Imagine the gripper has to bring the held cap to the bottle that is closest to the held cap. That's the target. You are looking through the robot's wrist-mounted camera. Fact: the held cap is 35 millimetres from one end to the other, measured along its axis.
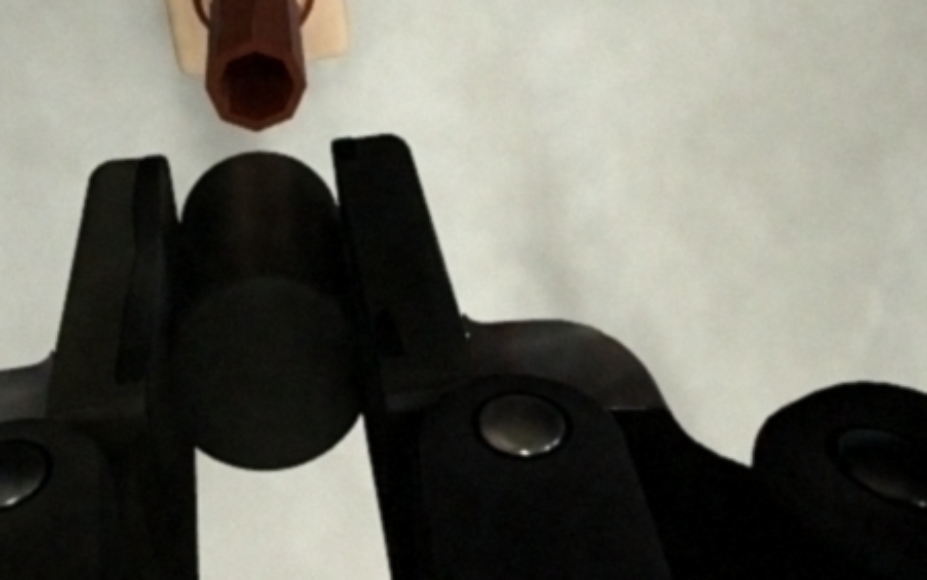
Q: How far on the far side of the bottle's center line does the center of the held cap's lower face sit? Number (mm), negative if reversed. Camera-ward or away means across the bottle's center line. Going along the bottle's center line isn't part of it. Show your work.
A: Leading end at [260, 227], bottle at [256, 86]
Gap along the axis ≈ 29.1 mm
Pushed straight on, it lands at [256, 103]
Its miss has a component of 17.2 px to the far side
Scale that way ≈ 7.16 px/mm
Offset = 17.2 / 7.16 = 2.4 mm
So: 2.4
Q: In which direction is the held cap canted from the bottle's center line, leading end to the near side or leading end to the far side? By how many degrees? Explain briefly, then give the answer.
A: Leading end at [260, 227]
30 mm back along its center line: [265, 350]
If it were straight, that would be at [265, 420]
The difference has a component of 64.6 px to the near side
At about 9.82 px/mm, that's 64.6 / 9.82 = 6.6 mm
Its rear end leans asin(6.6 / 30) = 13° that way, so its leading end points to the far side
So: Far side, 13°
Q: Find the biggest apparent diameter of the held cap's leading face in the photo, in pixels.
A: 161 px
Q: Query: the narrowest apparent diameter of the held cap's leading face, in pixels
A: 152 px
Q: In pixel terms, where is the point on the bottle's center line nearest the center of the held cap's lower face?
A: [259, 207]
